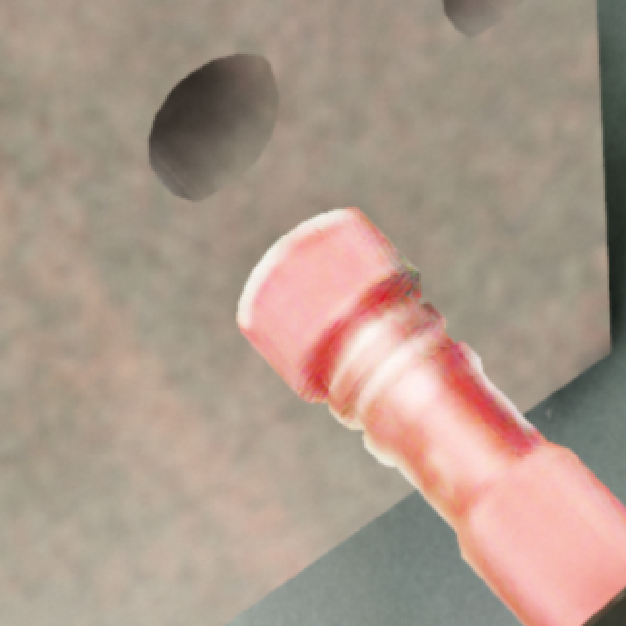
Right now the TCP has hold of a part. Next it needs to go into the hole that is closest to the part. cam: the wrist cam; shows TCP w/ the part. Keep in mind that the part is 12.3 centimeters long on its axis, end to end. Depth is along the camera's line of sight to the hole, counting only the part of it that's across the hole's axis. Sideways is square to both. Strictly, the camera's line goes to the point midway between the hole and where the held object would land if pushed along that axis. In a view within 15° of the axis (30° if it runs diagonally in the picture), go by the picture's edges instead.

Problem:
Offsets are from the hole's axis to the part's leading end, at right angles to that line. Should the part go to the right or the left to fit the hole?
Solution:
It should go to the right.
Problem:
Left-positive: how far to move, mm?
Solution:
-4 mm
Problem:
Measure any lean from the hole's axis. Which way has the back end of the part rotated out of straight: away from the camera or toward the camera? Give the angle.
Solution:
Away from the camera, 11°
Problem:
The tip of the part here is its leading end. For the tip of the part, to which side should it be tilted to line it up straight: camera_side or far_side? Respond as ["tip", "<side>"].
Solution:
["tip", "far_side"]
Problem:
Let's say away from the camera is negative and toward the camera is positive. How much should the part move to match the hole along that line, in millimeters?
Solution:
-4 mm
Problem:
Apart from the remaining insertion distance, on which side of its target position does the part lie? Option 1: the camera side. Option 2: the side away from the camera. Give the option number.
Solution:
1
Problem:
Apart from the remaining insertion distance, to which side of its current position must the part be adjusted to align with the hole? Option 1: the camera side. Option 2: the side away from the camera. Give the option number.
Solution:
2
